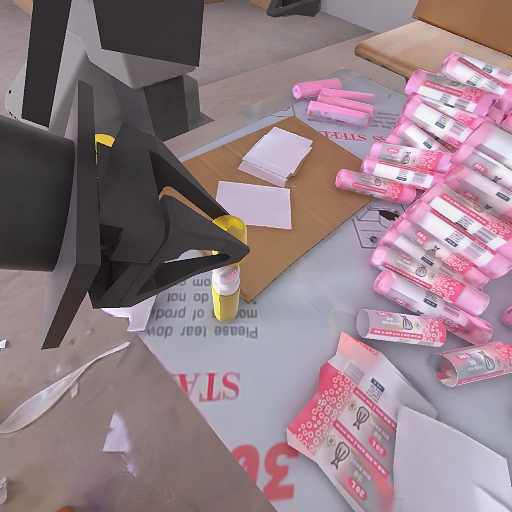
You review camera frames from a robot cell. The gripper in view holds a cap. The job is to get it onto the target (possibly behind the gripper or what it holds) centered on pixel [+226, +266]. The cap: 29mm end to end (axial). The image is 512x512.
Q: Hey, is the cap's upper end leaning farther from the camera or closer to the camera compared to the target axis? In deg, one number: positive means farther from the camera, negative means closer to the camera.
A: -3

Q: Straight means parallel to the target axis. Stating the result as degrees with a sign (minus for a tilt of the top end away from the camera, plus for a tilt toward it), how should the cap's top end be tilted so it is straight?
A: -3°

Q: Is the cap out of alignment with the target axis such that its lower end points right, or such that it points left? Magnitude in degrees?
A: right, 4 degrees

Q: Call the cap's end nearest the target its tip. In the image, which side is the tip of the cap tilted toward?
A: Right

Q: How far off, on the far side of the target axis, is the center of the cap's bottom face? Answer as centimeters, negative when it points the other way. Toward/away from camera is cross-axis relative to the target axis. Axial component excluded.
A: 1.1

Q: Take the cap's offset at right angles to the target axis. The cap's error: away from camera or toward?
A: Away from the camera.

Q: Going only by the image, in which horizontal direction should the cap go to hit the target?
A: Leftward

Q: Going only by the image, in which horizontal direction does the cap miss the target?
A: Rightward
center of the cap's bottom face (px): (229, 251)
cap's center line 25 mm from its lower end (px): (227, 232)
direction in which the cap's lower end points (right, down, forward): [-0.03, 0.50, 0.87]
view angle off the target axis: 30 degrees
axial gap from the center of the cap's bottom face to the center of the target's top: 0.4 cm
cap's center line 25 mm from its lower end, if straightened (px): (230, 231)
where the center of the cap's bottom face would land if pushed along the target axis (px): (229, 254)
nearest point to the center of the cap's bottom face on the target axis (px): (226, 263)
